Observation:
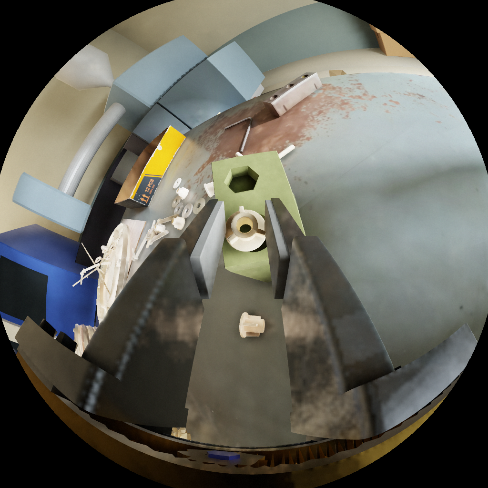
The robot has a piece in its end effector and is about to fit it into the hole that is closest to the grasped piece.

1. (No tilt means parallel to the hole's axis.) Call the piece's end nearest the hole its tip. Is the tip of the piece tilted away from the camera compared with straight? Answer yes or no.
yes

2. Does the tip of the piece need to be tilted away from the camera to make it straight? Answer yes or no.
no

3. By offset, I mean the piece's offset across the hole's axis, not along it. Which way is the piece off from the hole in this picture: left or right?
left

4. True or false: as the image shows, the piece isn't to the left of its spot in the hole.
False

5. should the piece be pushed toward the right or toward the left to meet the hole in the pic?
toward the right
